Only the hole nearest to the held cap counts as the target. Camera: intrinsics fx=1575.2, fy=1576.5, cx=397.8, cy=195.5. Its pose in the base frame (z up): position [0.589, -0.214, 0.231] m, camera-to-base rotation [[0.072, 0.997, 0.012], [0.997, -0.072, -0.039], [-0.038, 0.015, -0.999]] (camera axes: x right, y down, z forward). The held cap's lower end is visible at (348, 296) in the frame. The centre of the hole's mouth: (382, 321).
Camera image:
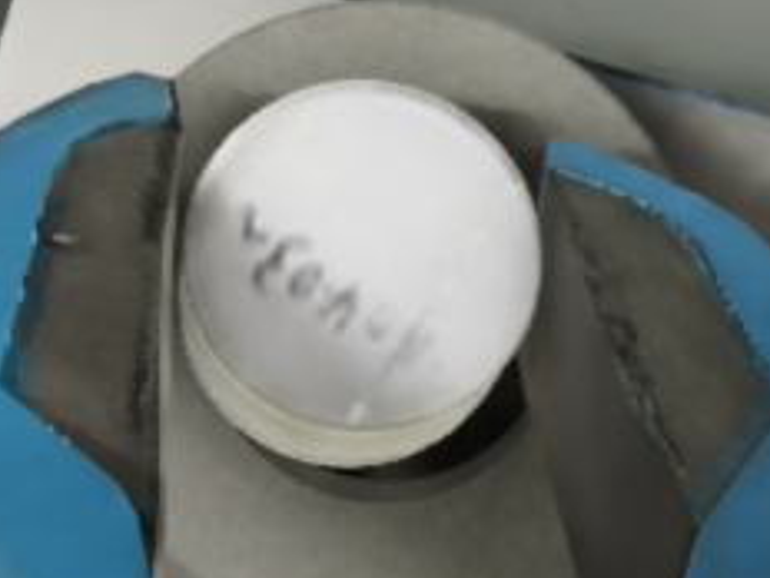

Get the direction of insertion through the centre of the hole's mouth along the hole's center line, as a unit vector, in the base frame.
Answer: [0.00, 0.00, -1.00]
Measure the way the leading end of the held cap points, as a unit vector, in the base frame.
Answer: [0.28, -0.16, -0.95]
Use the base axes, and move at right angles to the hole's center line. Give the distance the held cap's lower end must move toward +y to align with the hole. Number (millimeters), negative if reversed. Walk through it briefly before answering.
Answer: Move to the right ≈ 3.7 mm, along [0.07, 1.00, 0.00]
Move toward the bottom of the picture ≈ 3.8 mm, along [1.00, -0.07, 0.00]
y: 3.7 × 1.0 + 3.8 × -0.07 = 3.4 mm
Answer: 3.4
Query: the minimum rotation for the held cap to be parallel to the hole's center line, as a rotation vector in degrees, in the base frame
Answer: [9, 16, 0]
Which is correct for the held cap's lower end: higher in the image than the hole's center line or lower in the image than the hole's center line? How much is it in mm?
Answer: 3.8 mm higher
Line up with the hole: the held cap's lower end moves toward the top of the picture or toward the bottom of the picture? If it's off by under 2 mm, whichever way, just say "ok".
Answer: Down
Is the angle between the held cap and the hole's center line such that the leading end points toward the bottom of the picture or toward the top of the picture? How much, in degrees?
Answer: 17° down
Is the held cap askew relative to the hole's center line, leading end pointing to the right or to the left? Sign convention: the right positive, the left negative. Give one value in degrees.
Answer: -8
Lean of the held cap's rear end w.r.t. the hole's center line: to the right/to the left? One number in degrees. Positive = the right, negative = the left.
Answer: 8
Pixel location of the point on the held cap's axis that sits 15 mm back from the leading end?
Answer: (358, 268)
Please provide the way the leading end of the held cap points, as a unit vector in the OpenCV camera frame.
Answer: [-0.10, 0.28, 0.96]
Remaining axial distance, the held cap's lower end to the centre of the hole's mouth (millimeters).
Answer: Can't tell exactly when looking along the axis: probably 3 to 24 mm. A look from the side would help.
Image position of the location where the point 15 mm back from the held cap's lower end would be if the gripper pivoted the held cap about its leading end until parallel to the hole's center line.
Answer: (338, 307)
